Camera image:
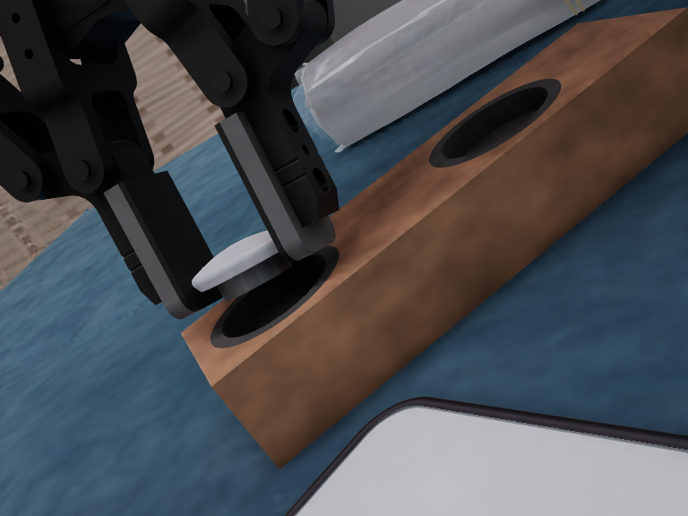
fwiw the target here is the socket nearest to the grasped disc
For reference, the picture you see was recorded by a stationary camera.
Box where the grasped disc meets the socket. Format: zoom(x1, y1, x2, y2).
zoom(190, 200, 370, 380)
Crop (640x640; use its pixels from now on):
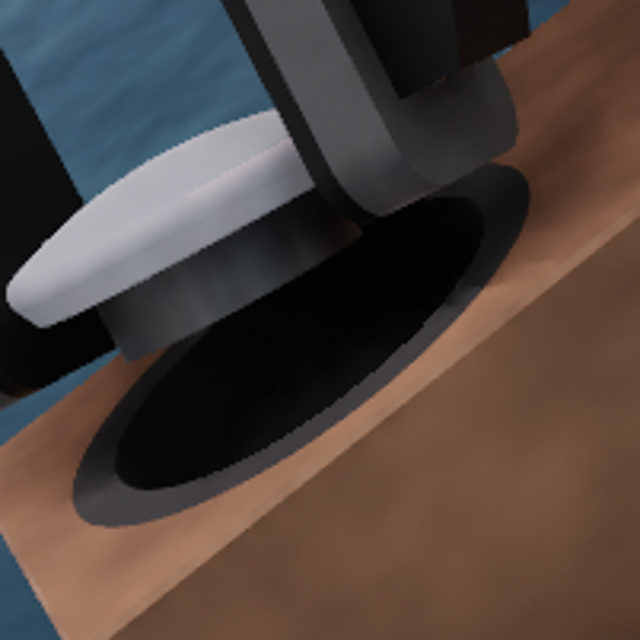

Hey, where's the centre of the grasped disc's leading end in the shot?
(244, 297)

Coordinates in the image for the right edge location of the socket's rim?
(477, 202)

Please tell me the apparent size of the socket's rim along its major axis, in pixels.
452 px

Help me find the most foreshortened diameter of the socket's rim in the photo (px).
136 px

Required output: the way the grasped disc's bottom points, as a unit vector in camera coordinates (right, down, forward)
[0.47, 0.88, 0.08]

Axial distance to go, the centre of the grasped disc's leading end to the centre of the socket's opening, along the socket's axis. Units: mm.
5.3 mm

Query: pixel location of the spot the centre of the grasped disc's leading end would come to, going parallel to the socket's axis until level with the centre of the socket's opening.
(287, 353)

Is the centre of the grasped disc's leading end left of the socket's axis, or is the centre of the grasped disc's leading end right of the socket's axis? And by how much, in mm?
left, 1.3 mm

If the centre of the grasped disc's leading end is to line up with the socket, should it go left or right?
right

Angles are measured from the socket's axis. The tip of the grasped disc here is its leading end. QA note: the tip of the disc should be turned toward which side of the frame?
Right

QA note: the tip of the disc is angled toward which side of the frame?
Left

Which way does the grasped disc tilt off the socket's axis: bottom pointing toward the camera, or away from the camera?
toward

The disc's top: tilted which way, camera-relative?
Away from the camera.
